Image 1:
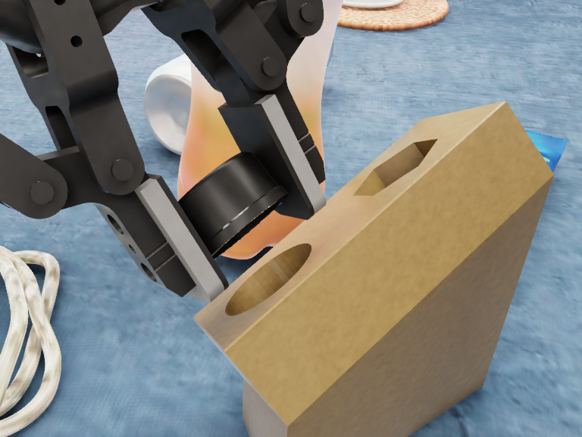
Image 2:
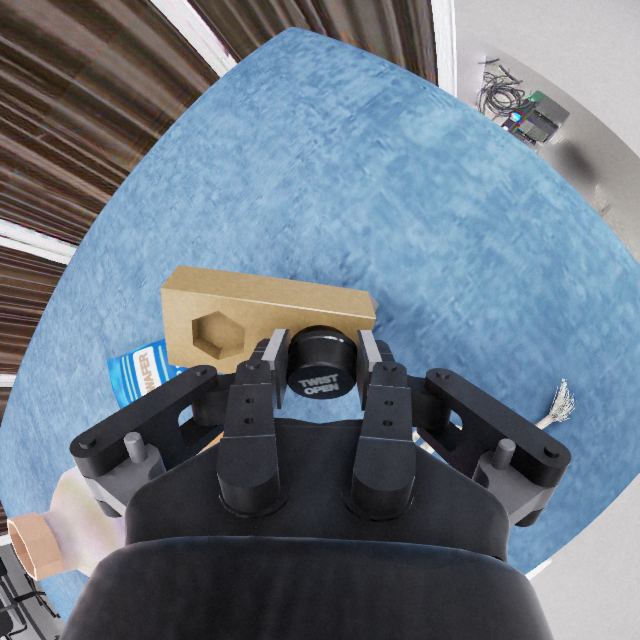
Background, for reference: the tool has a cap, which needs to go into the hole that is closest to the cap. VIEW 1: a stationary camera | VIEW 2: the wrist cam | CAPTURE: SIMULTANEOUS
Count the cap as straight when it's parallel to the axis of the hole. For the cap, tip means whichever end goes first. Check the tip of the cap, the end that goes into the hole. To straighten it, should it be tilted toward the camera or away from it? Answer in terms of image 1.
Away from it

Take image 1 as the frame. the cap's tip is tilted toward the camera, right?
yes

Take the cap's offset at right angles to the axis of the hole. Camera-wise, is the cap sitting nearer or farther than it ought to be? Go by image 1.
nearer

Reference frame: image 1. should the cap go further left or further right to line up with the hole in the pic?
further left
